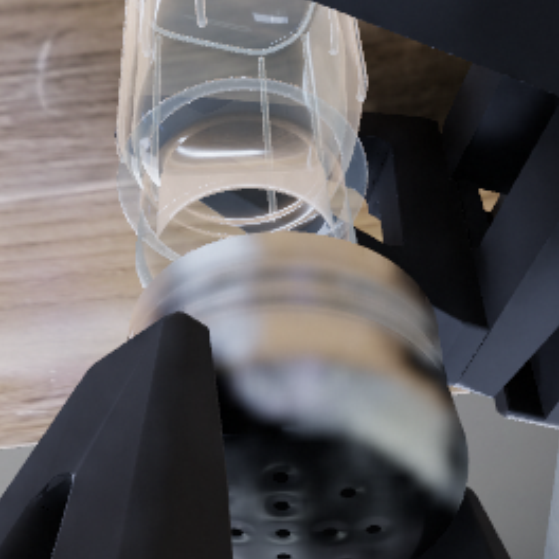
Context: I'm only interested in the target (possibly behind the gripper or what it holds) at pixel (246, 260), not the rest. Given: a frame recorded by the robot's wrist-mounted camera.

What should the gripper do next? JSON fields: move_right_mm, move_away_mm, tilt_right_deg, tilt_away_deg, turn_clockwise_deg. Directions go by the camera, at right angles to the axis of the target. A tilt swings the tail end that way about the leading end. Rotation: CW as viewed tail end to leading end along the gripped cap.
{"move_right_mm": -3.6, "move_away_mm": 8.4, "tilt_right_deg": 4, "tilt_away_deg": 1, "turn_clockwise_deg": 0}
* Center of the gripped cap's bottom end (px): [283, 345]
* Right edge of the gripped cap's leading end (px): [438, 342]
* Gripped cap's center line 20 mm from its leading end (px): [283, 518]
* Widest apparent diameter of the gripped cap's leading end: 309 px
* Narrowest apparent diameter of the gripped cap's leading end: 208 px
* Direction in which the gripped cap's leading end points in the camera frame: [0.02, -0.60, 0.80]
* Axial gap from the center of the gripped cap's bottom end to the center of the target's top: 22.3 mm
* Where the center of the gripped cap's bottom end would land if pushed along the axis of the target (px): [270, 211]
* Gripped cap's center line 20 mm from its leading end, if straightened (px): [298, 519]
